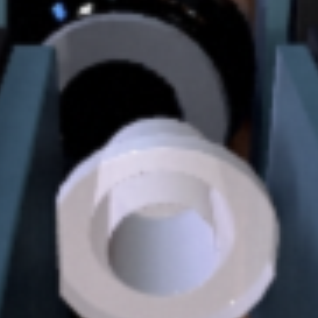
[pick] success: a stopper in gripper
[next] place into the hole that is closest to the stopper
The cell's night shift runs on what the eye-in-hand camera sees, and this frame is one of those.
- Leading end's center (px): [158, 170]
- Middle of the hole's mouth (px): [119, 125]
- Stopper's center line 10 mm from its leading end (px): [162, 234]
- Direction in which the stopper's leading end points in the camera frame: [0.01, -0.49, 0.87]
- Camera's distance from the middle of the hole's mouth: 7.7 cm
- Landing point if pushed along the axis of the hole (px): [160, 159]
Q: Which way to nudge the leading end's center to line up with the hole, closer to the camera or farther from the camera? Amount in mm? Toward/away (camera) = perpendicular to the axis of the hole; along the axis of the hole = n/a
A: Closer, 1.9 mm
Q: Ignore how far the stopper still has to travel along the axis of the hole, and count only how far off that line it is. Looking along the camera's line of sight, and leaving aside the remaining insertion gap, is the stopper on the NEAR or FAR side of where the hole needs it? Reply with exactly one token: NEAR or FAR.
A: FAR
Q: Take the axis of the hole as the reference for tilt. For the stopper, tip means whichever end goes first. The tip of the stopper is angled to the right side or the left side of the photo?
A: It is angled to the left side.
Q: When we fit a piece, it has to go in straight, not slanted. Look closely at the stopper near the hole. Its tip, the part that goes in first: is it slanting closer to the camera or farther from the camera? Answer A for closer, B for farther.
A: A
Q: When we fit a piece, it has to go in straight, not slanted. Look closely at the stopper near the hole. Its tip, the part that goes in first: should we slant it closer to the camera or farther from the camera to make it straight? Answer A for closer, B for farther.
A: B
